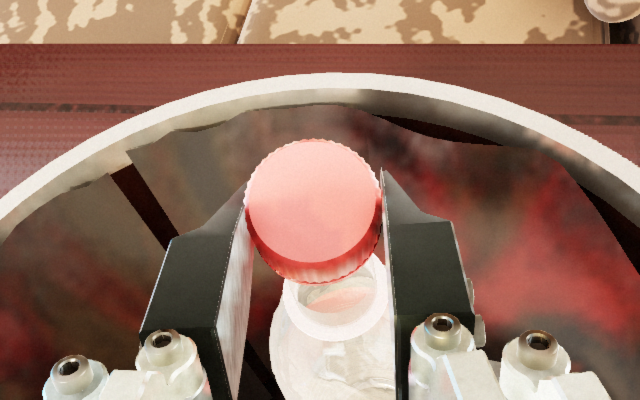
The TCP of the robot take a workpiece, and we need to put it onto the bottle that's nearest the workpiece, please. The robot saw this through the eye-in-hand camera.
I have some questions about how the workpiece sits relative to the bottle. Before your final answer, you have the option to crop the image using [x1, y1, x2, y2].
[170, 90, 480, 400]
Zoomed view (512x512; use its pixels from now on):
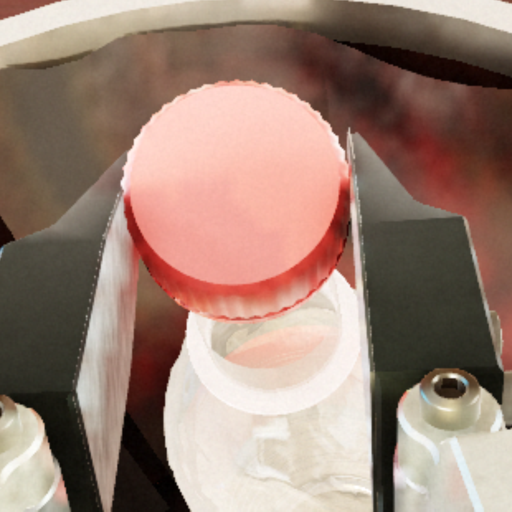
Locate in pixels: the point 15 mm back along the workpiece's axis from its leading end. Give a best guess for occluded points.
(235, 187)
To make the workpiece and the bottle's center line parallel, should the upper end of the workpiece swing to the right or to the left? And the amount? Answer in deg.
left, 1.1°
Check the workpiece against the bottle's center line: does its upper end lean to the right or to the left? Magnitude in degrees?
right, 1.1°
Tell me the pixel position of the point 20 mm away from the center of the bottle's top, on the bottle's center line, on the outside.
(258, 276)
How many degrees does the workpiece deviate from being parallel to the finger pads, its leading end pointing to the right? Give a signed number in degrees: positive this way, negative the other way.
-0.5
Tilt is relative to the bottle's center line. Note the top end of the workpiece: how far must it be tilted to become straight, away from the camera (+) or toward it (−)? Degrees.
14.8°
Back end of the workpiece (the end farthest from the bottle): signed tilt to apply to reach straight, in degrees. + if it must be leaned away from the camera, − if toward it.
14.8°
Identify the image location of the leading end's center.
(242, 220)
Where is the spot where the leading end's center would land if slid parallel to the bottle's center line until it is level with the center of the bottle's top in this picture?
(279, 345)
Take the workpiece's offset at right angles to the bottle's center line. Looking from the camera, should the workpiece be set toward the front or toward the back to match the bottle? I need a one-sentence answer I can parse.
It should be set toward the back.
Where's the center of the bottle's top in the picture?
(273, 326)
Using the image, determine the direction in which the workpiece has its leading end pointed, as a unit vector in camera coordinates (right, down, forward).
[0.06, 0.32, 0.95]
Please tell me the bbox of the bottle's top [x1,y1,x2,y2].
[185, 248, 362, 412]
